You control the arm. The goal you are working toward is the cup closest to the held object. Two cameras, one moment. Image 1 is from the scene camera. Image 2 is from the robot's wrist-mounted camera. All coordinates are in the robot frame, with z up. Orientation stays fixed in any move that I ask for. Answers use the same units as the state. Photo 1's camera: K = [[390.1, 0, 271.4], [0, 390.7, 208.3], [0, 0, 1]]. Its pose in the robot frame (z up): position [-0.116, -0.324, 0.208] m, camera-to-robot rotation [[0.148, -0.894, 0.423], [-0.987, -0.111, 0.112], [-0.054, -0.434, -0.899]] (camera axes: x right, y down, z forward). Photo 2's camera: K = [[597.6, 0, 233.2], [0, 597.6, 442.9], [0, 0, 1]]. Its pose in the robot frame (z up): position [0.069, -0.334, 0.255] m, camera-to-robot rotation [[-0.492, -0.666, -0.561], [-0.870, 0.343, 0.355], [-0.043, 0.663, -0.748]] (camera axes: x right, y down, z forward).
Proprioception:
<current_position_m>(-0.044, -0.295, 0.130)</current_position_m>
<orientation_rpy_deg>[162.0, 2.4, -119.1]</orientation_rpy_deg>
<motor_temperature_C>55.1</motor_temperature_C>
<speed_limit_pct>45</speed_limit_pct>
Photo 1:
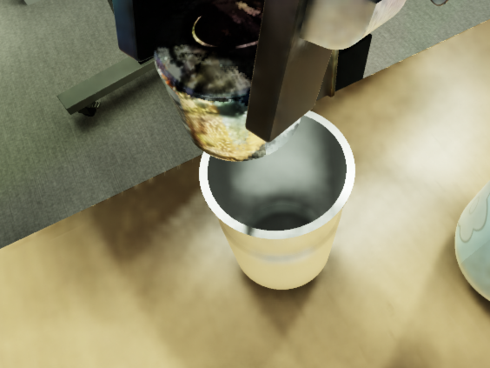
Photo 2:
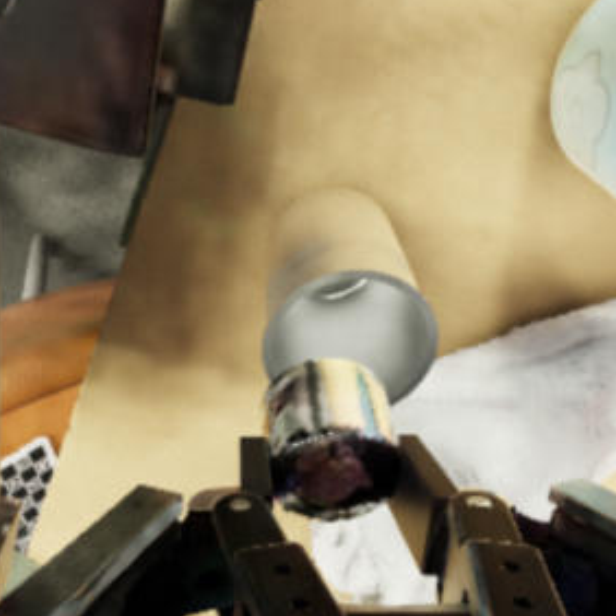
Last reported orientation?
[162.0, 2.4, -119.1]

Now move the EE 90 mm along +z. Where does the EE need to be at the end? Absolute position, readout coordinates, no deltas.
(-0.044, -0.295, 0.220)
